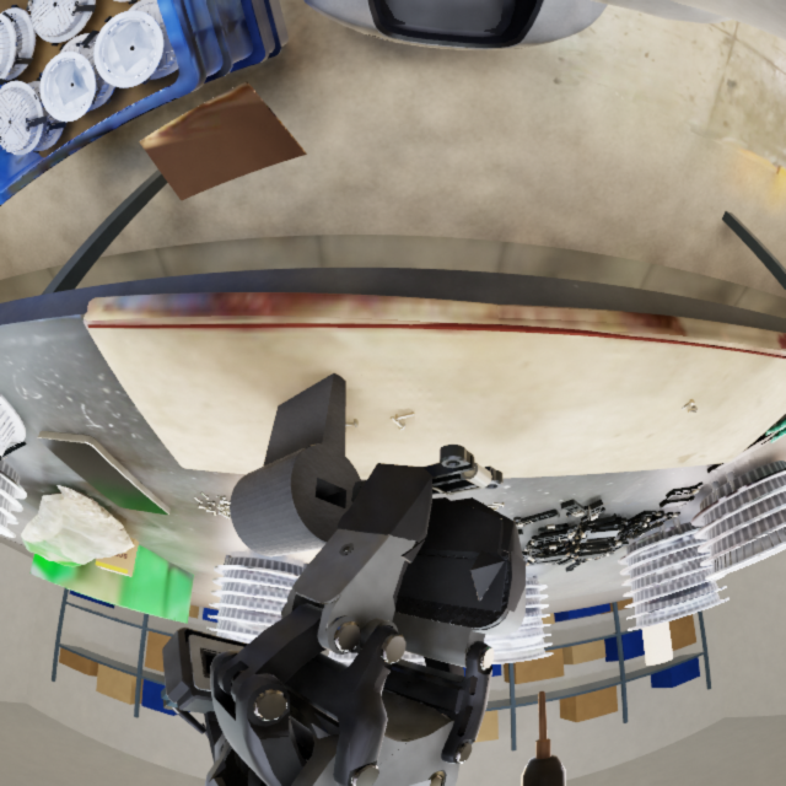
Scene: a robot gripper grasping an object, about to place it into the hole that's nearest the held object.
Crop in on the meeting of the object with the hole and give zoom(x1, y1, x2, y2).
zoom(250, 400, 520, 670)
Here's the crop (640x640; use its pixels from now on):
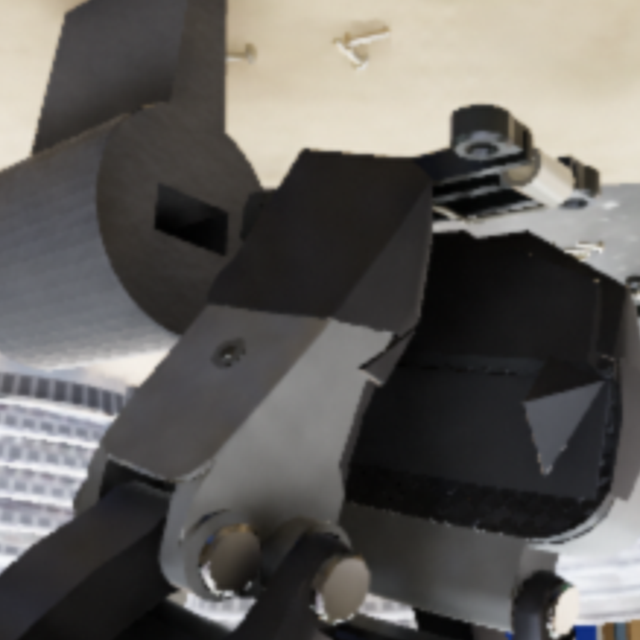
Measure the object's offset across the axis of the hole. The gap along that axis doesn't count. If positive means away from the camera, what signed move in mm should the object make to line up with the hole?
+2.8 mm
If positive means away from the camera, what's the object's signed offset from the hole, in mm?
-2.8 mm
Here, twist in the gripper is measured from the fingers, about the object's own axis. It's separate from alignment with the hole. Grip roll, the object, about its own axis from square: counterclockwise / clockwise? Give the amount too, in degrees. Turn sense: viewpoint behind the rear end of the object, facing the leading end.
7° counterclockwise
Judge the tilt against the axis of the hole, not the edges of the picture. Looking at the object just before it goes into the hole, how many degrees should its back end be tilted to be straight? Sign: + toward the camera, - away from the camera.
-4°
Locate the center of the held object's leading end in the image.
(274, 229)
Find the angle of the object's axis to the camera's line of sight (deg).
47
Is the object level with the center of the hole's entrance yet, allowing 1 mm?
no
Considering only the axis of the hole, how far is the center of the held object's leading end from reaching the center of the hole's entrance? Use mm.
18.7 mm
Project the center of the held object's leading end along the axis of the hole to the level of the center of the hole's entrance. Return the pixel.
(191, 254)
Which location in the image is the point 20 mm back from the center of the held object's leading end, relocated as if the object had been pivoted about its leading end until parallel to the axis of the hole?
(379, 197)
